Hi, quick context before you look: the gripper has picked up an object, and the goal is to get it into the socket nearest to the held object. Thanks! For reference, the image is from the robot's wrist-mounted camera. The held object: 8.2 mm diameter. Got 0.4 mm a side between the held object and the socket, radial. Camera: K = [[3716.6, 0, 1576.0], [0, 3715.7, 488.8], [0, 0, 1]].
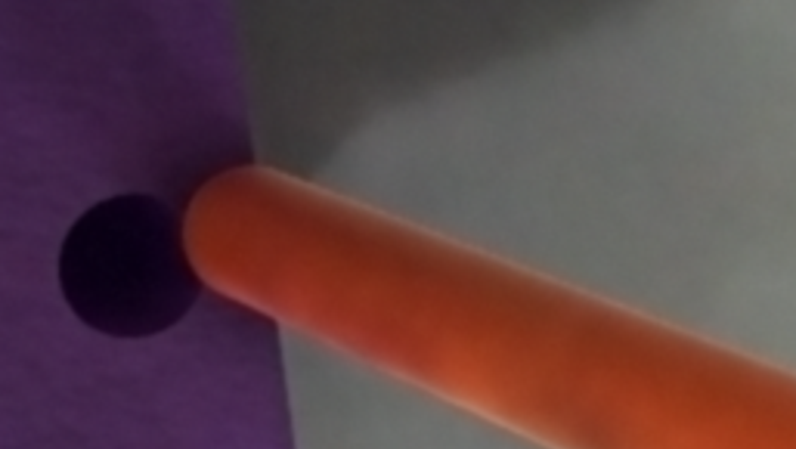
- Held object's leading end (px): (247, 231)

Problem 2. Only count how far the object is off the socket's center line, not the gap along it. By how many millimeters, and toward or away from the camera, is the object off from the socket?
4 mm away from the camera.
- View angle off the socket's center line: 22°
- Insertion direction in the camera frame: [-0.65, -0.20, 0.73]
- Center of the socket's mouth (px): (133, 266)
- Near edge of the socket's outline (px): (64, 239)
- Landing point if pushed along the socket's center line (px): (228, 223)

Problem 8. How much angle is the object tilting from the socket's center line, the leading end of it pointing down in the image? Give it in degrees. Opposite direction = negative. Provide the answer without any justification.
-1

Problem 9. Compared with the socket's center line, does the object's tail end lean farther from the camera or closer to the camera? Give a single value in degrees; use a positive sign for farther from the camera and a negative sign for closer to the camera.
-1
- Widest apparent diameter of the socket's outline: 149 px
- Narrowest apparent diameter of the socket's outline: 142 px
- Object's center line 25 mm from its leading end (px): (407, 300)
